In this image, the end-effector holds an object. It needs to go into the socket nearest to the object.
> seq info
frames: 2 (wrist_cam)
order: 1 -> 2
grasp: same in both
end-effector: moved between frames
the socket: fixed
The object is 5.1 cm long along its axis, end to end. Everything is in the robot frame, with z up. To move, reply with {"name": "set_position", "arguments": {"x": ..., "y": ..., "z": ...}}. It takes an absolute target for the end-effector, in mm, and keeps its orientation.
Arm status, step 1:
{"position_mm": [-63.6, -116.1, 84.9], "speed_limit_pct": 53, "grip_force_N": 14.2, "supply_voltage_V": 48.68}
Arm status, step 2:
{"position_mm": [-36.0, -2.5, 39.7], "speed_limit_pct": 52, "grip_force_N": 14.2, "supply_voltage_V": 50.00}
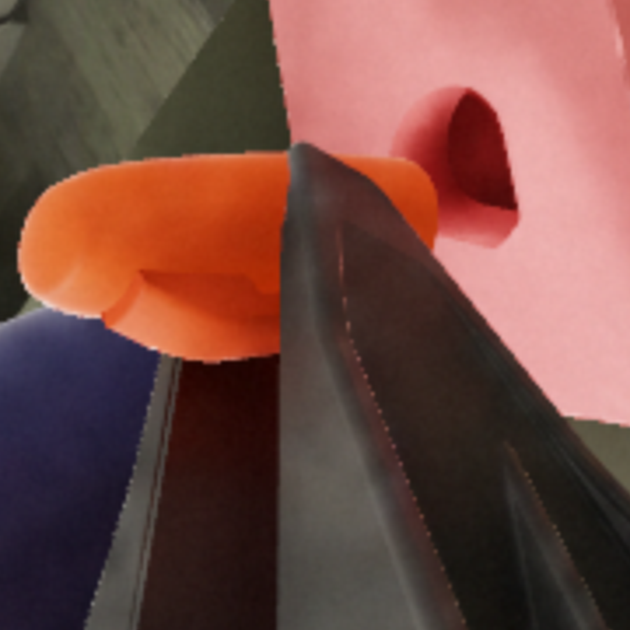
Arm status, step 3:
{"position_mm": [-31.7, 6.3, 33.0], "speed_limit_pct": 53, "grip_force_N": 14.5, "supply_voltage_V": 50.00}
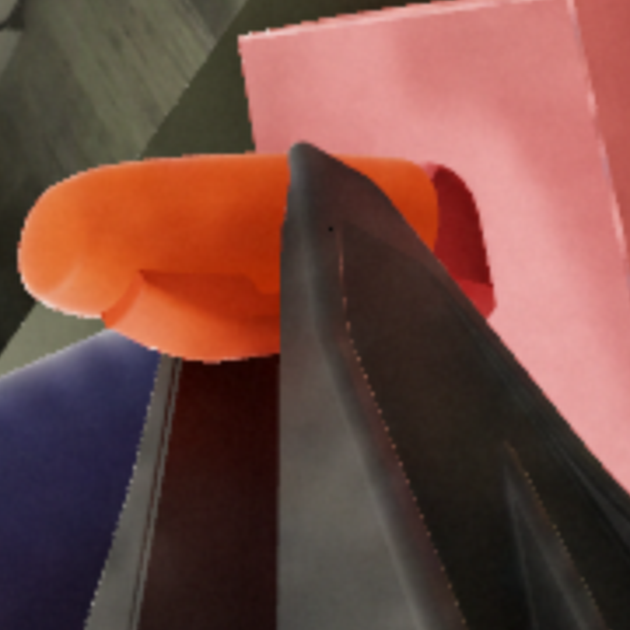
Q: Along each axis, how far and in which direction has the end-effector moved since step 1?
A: [31.9, 122.4, -51.9]
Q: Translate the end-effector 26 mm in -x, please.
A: {"name": "set_position", "arguments": {"x": -57.7, "y": 6.3, "z": 33.0}}
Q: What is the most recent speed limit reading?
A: 53%
